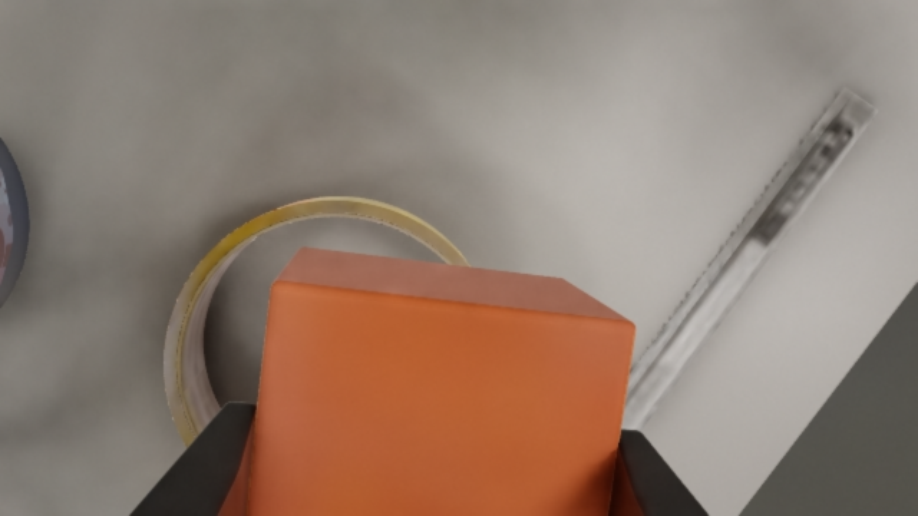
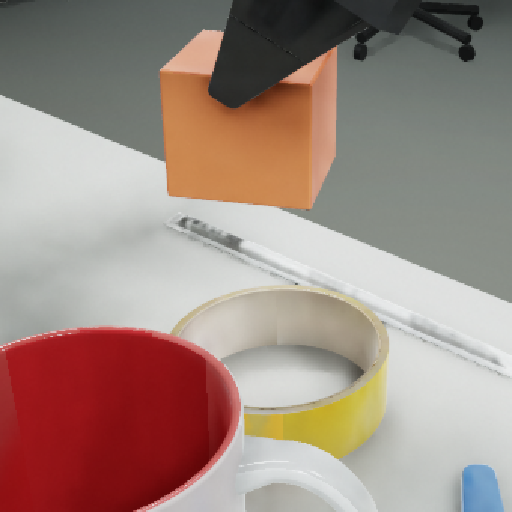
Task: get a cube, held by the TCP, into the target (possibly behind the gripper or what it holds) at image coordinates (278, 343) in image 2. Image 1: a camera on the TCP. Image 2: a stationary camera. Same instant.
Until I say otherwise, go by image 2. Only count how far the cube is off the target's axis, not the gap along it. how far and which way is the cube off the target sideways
7.5 mm left
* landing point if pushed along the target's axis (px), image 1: (407, 331)
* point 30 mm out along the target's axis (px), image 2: (277, 280)

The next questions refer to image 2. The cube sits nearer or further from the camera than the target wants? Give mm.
Further, 18.8 mm.

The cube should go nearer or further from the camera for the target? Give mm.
Nearer, 18.8 mm.
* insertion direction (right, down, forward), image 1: [-0.08, -0.11, 0.99]
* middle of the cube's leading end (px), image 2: (256, 175)
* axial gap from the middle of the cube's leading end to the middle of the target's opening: 65.4 mm
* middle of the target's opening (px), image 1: (338, 369)
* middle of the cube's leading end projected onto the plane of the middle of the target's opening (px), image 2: (259, 318)
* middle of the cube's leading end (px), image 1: (416, 398)
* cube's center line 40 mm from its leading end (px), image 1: (430, 470)
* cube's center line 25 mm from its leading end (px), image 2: (254, 114)
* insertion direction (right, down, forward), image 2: [-0.09, 0.87, 0.48]

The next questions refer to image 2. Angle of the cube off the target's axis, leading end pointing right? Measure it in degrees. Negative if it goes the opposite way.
0.1

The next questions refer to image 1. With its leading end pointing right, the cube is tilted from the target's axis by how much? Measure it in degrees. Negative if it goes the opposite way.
-0.9
